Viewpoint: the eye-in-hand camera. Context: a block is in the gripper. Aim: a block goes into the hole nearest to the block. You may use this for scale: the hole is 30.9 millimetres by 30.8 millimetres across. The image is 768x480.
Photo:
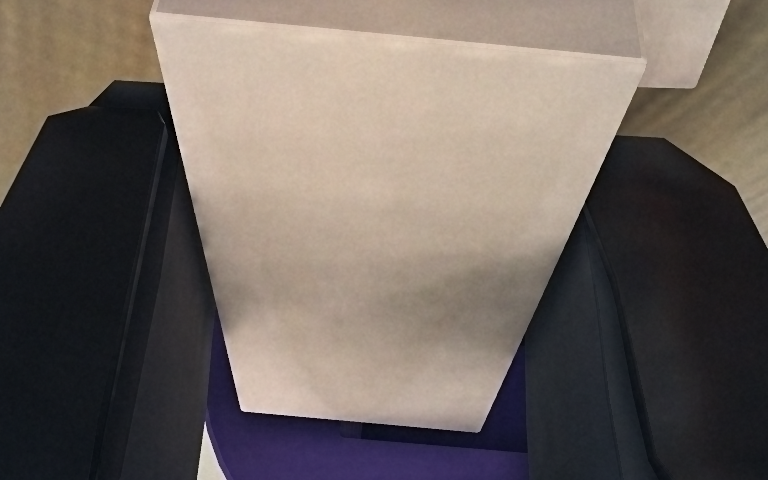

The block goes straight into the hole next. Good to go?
No. Tilt the block's back end 5° left, pivoting on its leading end. Move the block 12.9 mm right. Then push it straight in.

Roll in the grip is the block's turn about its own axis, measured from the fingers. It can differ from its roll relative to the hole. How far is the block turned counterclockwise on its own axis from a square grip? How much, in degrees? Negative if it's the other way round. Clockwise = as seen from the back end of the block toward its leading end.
-3

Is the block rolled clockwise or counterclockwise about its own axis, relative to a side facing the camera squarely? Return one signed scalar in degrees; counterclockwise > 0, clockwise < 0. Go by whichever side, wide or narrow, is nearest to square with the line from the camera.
0
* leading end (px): x=370, y=316
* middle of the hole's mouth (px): x=467, y=336
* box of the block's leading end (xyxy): [239, 215, 481, 434]
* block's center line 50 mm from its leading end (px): x=398, y=23
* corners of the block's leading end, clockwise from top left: x=274, y=215, x=481, y=234, x=480, y=434, x=239, y=412
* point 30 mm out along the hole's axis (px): x=485, y=206

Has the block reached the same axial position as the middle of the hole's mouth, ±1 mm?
no
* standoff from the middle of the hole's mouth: 4.4 mm
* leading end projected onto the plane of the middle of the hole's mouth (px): x=371, y=332
